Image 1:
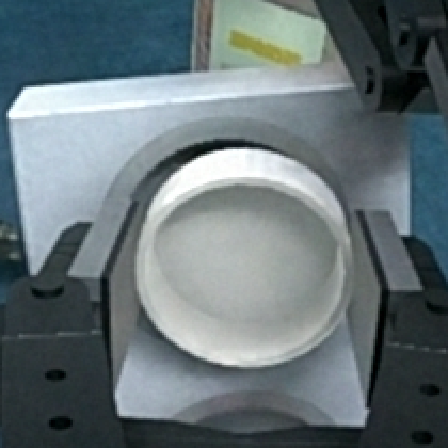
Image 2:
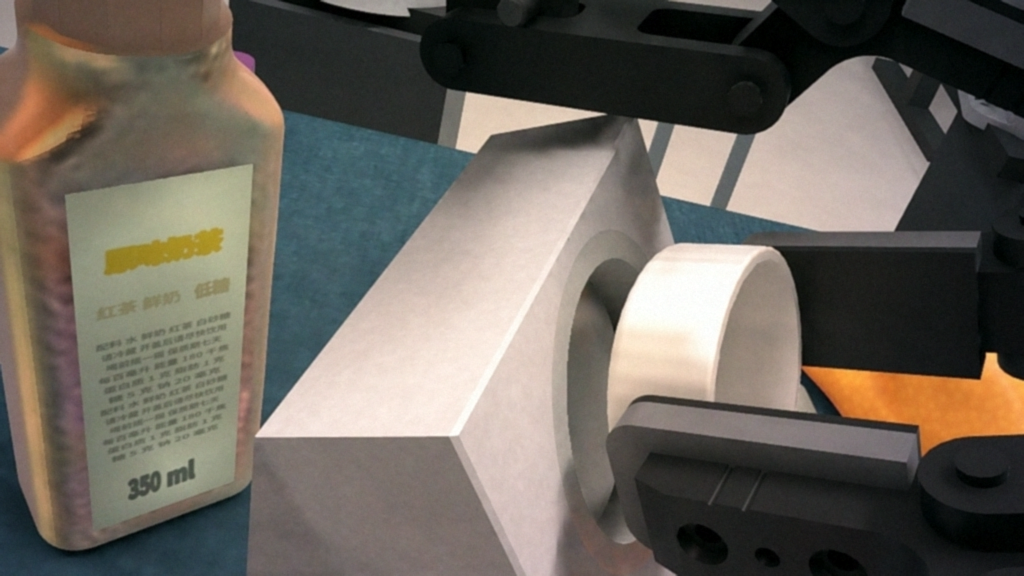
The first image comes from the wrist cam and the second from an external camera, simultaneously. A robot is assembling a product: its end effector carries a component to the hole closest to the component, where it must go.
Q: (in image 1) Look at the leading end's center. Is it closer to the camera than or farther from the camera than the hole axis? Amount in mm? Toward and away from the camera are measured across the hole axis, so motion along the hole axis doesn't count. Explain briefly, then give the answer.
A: Image 1: leading end at [246, 240], hole at [226, 242]
Image 2: leading end at [663, 371], hole at [626, 398]
Let g be the gap along the axis, d the offset away from image 1's camera, and s the offset to the right in image 1
s ≈ 3.9 mm
In image 1 it looks 0.8 mm out along the axis: 0.38 g + 0.93 d - 0.03 s = 0.8
In image 2 it looks 5.9 mm out along the axis: 0.93 g + 0.3 d + 0.21 s = 5.9
Solving: g = 5.9 mm, d = -1.4 mm
Answer: 1.4 mm closer

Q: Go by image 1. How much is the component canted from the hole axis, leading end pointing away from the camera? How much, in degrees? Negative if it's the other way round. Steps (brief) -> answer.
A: Leading end at [246, 240]
10 mm back along its center line: [244, 263]
If it were straight, that would be at [253, 259]
The difference has a component of 1.5 px farther from the camera
At about 4.81 px/mm, that's 1.5 / 4.81 = 0.3 mm
Its back end leans asin(0.3 / 10) = 2° that way, so its leading end points closer to the camera
Answer: -2

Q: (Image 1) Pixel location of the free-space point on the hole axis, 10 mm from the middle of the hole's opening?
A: [232, 260]

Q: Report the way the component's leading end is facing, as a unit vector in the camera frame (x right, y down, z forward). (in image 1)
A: [0.03, -0.32, 0.95]

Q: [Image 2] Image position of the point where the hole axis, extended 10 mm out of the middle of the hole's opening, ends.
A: [687, 396]

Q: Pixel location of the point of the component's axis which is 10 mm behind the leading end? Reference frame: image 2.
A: [724, 379]

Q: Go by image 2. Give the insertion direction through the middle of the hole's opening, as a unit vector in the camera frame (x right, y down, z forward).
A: [-0.88, 0.08, 0.47]

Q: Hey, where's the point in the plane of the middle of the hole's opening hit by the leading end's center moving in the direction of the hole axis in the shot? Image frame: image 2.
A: [628, 372]

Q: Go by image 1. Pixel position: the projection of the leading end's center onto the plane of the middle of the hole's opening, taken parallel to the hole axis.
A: [242, 230]

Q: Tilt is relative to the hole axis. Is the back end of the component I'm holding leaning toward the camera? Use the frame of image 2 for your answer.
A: Yes.

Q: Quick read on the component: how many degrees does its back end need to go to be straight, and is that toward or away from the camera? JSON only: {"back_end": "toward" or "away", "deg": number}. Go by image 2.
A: {"back_end": "away", "deg": 5}

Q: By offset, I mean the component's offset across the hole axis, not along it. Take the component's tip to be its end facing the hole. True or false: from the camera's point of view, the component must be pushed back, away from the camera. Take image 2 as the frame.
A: False
